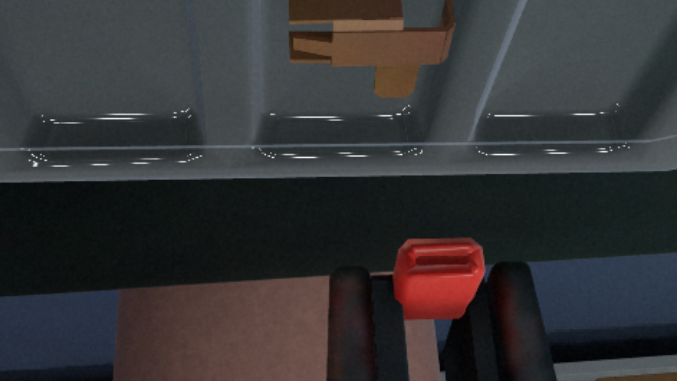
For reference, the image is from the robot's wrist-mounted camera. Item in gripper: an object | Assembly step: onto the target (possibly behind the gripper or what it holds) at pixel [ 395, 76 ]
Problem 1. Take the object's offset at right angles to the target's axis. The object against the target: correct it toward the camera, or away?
toward the camera

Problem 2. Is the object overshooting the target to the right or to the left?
right

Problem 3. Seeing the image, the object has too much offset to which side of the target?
The right
